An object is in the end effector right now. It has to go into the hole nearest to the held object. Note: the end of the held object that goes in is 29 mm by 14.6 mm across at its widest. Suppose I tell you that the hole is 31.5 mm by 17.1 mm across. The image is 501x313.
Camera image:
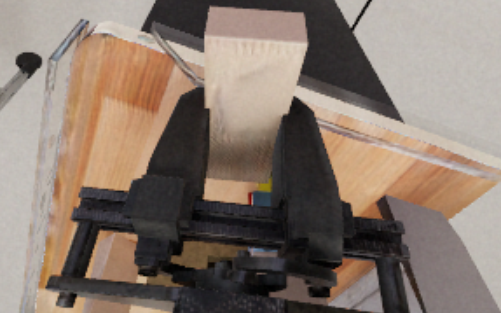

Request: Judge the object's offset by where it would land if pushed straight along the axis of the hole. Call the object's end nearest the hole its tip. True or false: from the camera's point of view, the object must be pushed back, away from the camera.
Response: False

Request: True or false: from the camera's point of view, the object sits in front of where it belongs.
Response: False
